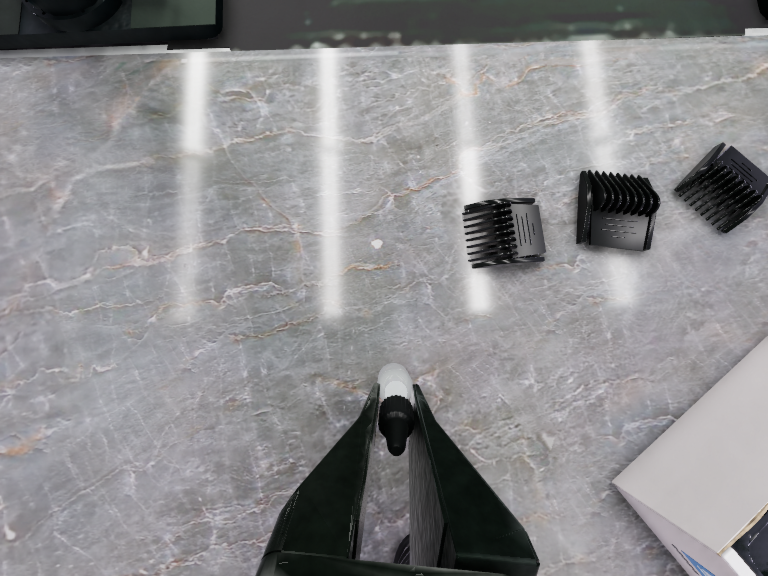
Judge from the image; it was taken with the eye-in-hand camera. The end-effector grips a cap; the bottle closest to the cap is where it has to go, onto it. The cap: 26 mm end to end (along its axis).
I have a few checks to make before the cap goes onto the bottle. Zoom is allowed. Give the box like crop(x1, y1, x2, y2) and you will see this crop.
crop(360, 340, 490, 470)
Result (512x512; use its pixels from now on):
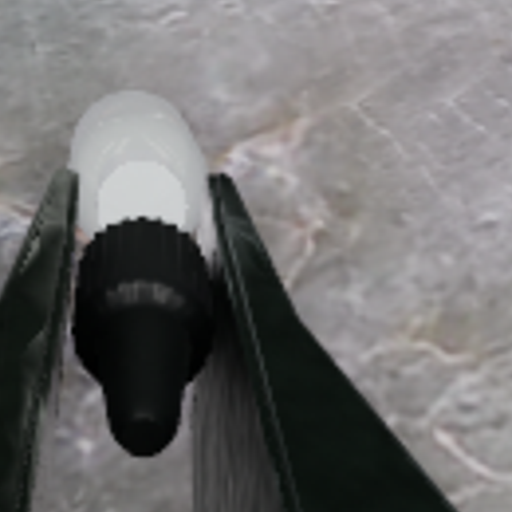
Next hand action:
Tilt the cap's tail end 2° right and 20° up in the image, pivoting on its leading end. Shift the cap 0.6 mm right and 4.1 mm up in the image. Then push it straight on.
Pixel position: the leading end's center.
(142, 274)
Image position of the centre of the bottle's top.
(141, 207)
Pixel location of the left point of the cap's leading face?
(76, 273)
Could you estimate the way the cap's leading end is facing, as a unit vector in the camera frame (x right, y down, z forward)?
[0.03, -0.22, 0.98]
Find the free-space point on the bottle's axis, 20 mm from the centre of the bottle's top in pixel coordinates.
(148, 245)
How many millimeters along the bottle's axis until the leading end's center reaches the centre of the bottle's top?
Hard to tell from nearly end-on: roughly 10 to 28 mm. A look from the side would help.
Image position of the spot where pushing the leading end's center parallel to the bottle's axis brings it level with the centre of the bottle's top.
(137, 240)
